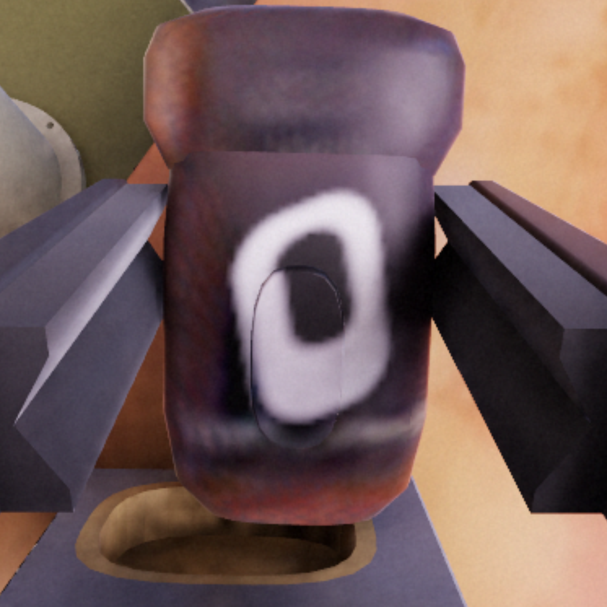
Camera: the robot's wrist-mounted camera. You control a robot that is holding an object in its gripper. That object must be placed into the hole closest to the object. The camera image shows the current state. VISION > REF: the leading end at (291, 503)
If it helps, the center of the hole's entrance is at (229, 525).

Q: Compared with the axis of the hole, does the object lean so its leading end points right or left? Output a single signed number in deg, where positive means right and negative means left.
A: 0
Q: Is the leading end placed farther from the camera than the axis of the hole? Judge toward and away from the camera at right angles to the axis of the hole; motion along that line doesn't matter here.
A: yes
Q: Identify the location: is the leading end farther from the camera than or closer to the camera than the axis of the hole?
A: farther
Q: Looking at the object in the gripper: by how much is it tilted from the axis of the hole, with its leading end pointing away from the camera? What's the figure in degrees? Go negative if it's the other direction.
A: +1
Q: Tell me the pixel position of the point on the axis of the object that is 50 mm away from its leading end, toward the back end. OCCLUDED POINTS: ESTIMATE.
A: (299, 243)
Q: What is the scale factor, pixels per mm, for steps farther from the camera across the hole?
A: 3.4
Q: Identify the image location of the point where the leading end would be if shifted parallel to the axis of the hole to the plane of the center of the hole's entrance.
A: (291, 505)
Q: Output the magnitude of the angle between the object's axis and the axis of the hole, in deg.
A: 1 deg
